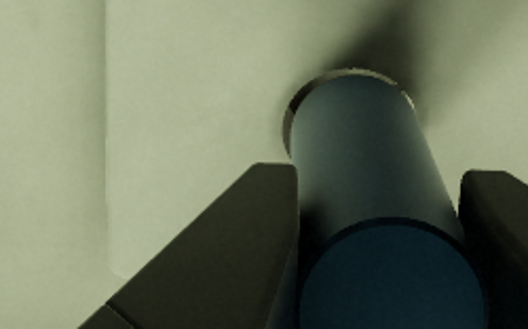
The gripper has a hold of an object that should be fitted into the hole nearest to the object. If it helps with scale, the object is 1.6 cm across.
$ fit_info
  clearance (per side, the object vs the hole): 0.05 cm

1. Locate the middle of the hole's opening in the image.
(349, 129)
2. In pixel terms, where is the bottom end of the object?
(354, 136)
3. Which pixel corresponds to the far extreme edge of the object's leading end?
(364, 198)
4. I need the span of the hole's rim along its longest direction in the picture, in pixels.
134 px
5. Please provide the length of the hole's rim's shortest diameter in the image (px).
117 px
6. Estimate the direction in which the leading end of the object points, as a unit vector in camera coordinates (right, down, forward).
[0.00, -0.09, 1.00]
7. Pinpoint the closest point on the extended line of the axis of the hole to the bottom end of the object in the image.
(353, 150)
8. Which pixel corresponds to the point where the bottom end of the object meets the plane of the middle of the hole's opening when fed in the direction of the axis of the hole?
(351, 116)
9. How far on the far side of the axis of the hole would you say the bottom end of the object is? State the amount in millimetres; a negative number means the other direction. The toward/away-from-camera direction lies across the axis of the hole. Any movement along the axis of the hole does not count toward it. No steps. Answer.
-1.9
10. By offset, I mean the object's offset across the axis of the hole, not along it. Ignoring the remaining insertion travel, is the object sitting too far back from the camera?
No.
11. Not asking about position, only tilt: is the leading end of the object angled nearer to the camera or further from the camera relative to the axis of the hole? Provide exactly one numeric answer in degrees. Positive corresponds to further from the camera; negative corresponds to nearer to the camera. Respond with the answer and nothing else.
14
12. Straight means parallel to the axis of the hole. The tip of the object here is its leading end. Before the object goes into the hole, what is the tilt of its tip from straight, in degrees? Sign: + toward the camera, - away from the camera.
-14°
